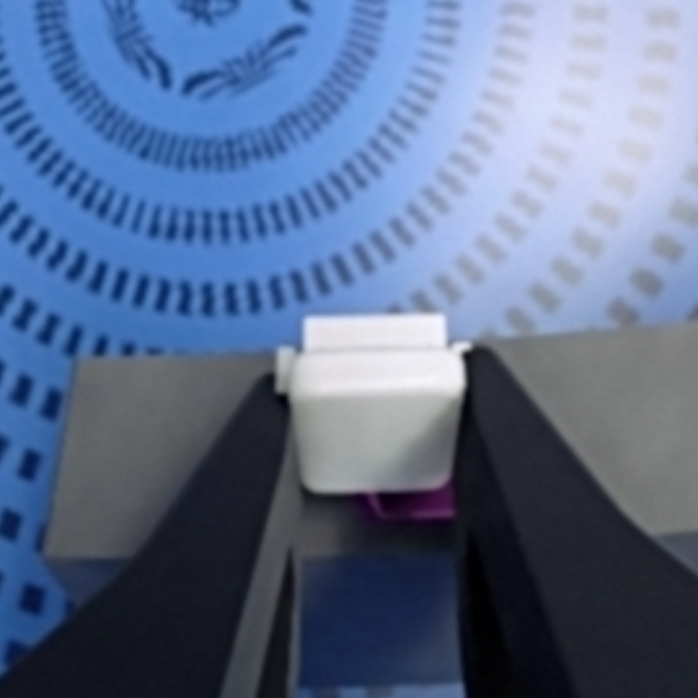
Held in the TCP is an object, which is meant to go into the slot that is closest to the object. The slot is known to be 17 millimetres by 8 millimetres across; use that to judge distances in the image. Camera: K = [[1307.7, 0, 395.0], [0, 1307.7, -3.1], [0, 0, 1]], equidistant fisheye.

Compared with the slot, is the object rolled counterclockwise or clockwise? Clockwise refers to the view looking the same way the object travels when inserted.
Counterclockwise
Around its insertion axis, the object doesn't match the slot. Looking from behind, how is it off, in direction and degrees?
Counter-clockwise by 1.8°
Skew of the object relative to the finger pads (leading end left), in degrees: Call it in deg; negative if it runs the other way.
-0.1
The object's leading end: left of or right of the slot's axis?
Left
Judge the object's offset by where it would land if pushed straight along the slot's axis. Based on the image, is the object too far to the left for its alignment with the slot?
Yes
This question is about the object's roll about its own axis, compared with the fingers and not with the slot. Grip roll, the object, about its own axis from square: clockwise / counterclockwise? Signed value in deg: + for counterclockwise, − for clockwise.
1.5
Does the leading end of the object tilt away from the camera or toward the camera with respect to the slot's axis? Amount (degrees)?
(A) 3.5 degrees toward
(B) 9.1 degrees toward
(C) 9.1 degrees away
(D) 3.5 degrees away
C
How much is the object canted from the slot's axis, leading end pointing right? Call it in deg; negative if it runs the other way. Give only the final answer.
-5.5
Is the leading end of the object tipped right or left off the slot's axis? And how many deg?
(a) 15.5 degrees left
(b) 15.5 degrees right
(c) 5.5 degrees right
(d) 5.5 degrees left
d
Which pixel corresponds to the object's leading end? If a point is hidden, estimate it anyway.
(374, 460)
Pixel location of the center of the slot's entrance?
(452, 479)
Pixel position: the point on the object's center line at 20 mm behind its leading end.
(375, 371)
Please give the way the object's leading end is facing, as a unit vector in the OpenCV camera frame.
[-0.02, 0.66, 0.75]
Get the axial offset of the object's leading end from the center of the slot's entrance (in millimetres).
5 mm
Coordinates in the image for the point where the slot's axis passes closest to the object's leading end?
(449, 454)
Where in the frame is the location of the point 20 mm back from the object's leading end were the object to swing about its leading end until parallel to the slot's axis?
(346, 341)
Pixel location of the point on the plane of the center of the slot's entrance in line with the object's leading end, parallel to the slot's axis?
(380, 485)
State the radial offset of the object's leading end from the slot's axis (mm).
7 mm
